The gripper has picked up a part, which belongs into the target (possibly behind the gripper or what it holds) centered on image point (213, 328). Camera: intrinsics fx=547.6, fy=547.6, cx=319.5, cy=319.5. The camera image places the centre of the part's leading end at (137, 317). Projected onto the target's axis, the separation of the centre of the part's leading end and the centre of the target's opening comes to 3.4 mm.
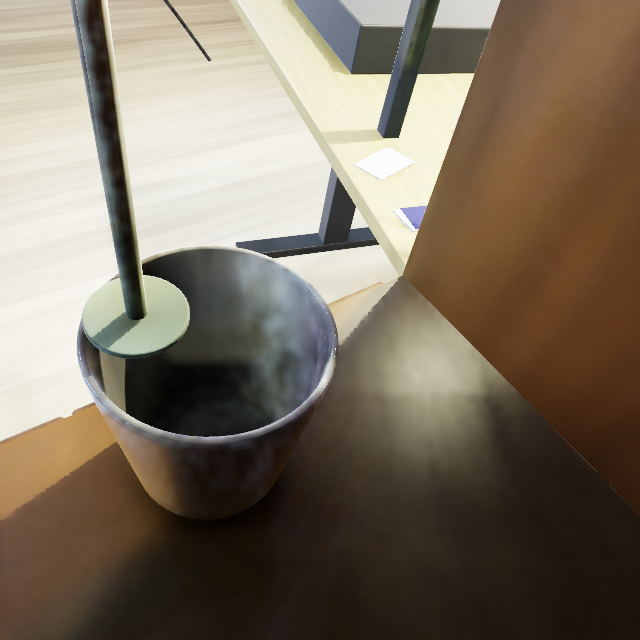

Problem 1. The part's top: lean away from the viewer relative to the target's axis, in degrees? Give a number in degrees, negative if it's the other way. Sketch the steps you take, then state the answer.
If it were straight, the part would be seen about 42° from end-on
It's seen about 39° from end-on
Its top leans 42 - 39 = 3° toward the viewer, so its bottom points away from the viewer
So: -3

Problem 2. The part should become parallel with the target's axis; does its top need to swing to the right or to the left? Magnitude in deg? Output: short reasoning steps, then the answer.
Bottom at (137, 317)
50 mm back along its center line: (110, 149)
If it were straight, that would be at (113, 140)
The difference has a component of 2.5 px to the left
At about 5.73 px/mm, that's 2.5 / 5.73 = 0.4 mm
Its top leans asin(0.4 / 50) = 0° that way
So: 0°

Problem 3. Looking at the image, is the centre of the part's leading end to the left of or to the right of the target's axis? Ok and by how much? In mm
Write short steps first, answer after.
Bottom at (137, 317), target at (213, 328)
Gap along the axis ≈ 3.4 mm
Pushed straight in, it lands at (138, 325)
Its miss has a component of 74.5 px to the left
Scale that way ≈ 3.95 px/mm
Offset = 74.5 / 3.95 = 18.9 mm
So: Left, 18.9 mm
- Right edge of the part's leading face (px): (190, 314)
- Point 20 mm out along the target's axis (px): (214, 274)
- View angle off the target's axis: 40°
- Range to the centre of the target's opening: 14.8 cm
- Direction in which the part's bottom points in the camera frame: [-0.16, 0.61, 0.77]
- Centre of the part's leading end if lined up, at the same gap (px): (213, 320)
